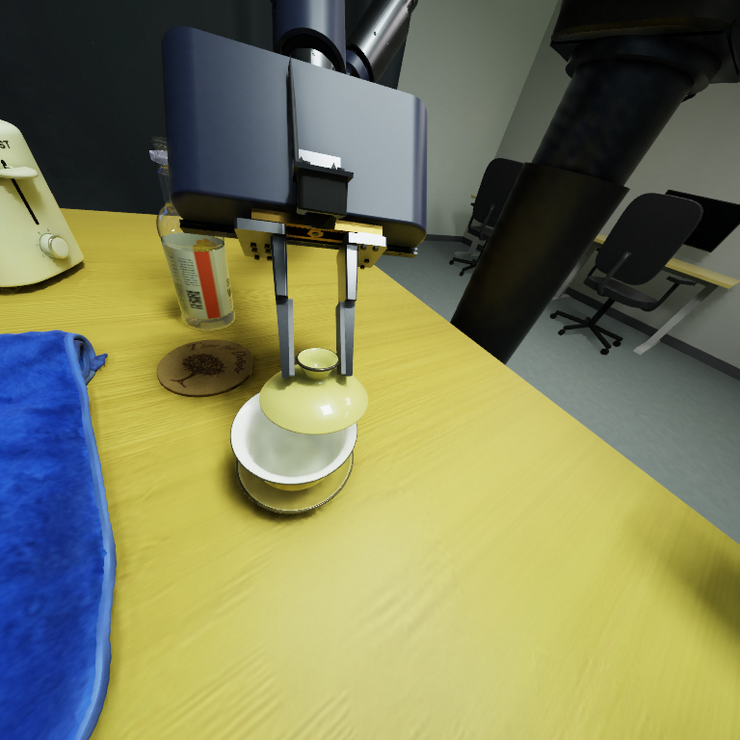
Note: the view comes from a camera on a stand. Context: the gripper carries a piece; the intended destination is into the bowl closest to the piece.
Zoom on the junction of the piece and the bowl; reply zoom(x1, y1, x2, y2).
zoom(230, 320, 480, 570)
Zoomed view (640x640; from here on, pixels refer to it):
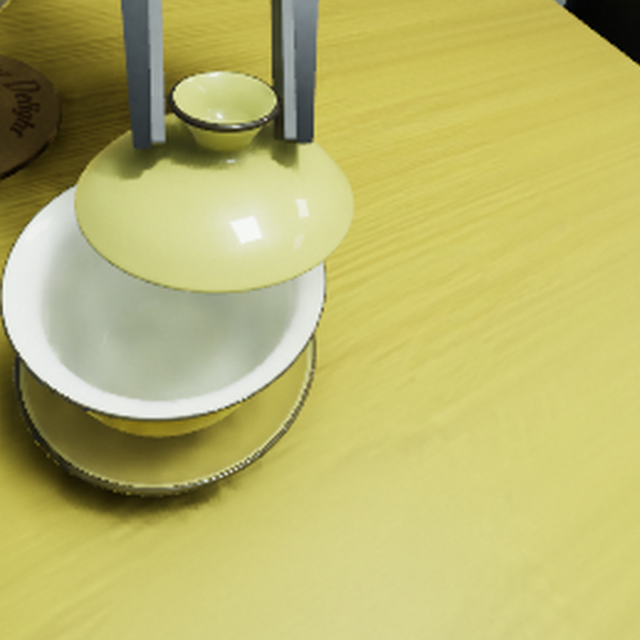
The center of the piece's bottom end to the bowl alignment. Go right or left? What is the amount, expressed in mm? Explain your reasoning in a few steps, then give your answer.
Lower end at [220, 194], bowl at [173, 268]
Gap along the axis ≈ 25.4 mm
Pushed straight in, it lands at [214, 250]
Its miss has a component of 39.5 px right
Scale that way ≈ 3.44 px/mm
Offset = 39.5 / 3.44 = 11.5 mm
Answer: left, 11.5 mm
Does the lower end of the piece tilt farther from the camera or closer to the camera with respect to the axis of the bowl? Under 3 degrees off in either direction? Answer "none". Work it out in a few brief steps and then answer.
If it were straight, the piece would be seen about 43° from end-on
It's seen about 51° from end-on
Its upper end leans 51 - 43 = 8° farther from the camera, so its lower end points closer to the camera
Answer: closer
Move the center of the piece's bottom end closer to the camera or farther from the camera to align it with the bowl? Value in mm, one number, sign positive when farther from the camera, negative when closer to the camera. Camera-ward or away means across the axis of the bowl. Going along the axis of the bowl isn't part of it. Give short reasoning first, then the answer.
Lower end at [220, 194], bowl at [173, 268]
Gap along the axis ≈ 25.4 mm
Pushed straight in, it lands at [214, 250]
Its miss has a component of 19.4 px farther from the camera
Scale that way ≈ 2.72 px/mm
Offset = 19.4 / 2.72 = 7.1 mm
Answer: -7.1
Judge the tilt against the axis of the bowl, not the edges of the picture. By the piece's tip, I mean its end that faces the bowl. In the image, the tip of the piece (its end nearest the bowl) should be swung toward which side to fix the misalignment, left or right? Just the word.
left
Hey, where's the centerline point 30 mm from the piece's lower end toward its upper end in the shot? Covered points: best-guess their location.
[225, 103]
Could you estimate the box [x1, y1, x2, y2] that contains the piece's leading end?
[75, 120, 353, 294]
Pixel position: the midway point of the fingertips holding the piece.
[223, 141]
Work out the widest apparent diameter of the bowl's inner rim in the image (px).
311 px
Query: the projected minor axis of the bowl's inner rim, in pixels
244 px
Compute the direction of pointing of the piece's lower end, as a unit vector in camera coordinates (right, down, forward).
[-0.15, 0.83, 0.53]
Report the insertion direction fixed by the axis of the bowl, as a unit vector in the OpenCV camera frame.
[-0.20, 0.74, 0.64]
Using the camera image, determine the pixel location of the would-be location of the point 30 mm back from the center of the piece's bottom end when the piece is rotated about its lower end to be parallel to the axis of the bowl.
[229, 113]
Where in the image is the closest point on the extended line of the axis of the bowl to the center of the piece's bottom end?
[175, 211]
